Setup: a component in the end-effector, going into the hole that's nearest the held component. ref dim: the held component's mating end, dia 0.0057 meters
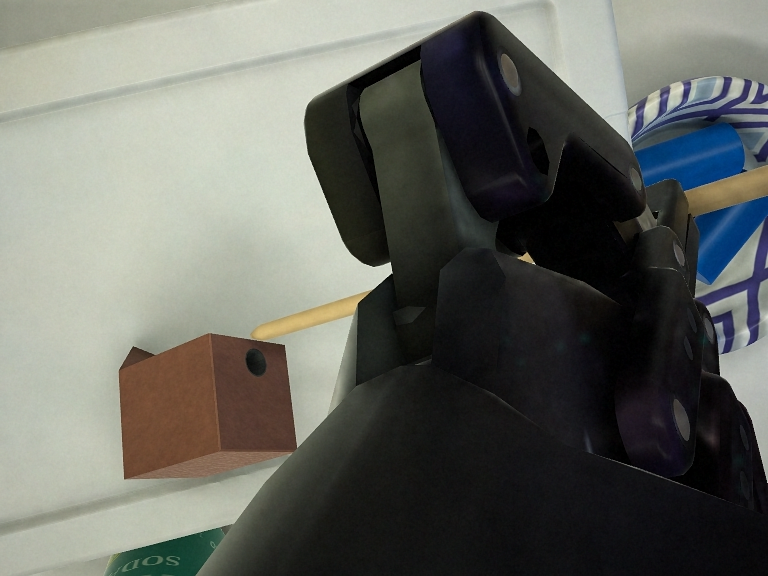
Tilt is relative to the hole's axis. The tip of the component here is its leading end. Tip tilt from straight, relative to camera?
4° away from the camera.
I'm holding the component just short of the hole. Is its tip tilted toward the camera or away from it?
Away from the camera.
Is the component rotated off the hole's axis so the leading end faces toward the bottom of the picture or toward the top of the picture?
Up
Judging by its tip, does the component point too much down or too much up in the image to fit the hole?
up
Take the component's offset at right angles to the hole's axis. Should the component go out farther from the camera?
Yes
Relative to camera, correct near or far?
Far
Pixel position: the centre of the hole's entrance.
(256, 362)
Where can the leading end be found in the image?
(252, 335)
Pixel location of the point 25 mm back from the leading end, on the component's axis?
(305, 319)
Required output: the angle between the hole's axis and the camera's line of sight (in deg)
47
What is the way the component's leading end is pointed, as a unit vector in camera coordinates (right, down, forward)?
[-0.77, 0.24, 0.60]
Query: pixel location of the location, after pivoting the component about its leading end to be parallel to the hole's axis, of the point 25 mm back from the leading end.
(307, 313)
